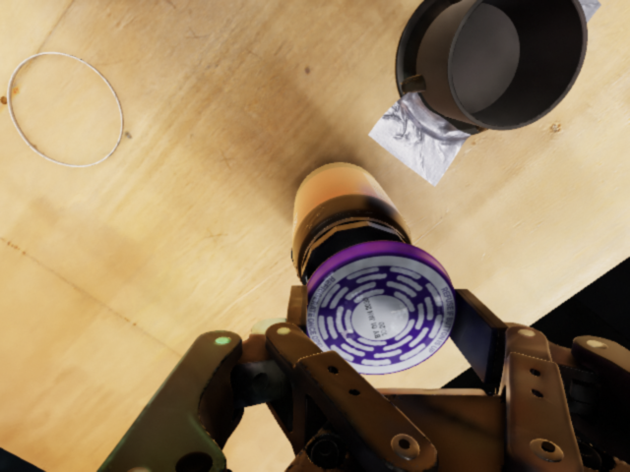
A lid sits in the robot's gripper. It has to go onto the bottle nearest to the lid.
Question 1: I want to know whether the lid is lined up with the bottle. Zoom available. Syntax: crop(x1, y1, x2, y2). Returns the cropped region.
crop(220, 150, 510, 440)
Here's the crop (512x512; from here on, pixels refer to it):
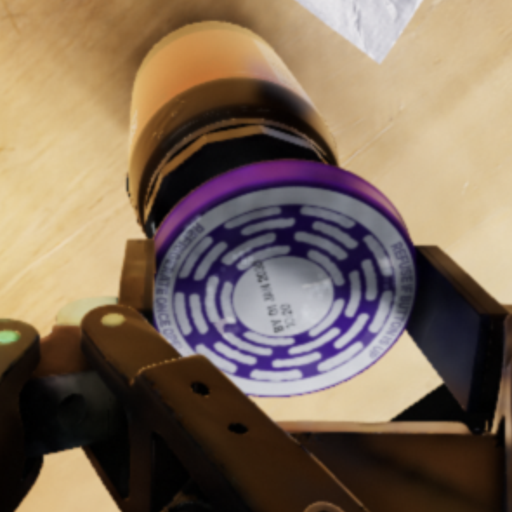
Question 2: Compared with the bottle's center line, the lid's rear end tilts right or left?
left
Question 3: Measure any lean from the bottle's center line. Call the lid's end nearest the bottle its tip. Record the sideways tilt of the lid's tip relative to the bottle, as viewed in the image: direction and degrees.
Right, 3°
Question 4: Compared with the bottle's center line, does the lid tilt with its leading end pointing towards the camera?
yes
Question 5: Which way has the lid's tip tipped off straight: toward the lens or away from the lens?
Toward the lens, by 4°.
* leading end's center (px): (277, 276)
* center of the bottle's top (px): (248, 230)
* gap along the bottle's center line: 26.4 mm
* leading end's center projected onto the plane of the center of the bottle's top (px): (260, 225)
